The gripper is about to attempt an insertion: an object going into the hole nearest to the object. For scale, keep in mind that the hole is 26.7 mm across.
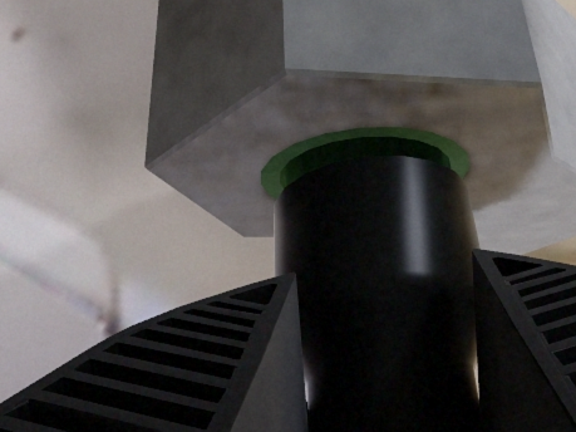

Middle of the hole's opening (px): [365, 175]
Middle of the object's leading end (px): [371, 207]
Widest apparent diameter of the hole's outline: 171 px
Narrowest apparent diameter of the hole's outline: 69 px
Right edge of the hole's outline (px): [451, 167]
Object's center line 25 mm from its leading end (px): [393, 407]
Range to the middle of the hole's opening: 11.5 cm
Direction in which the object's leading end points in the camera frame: [-0.08, -0.78, 0.62]

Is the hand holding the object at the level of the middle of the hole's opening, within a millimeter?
No
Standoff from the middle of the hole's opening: 10.4 mm
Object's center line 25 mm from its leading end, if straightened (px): [390, 412]
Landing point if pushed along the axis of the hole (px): [365, 138]

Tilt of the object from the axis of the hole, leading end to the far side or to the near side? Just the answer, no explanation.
Far side

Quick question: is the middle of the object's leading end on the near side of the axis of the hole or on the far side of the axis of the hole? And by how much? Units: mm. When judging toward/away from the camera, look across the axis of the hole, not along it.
Near side, 13.1 mm

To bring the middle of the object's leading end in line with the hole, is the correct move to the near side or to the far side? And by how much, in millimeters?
Far side, 13.1 mm

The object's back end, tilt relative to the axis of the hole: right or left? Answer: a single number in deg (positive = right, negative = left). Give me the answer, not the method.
1
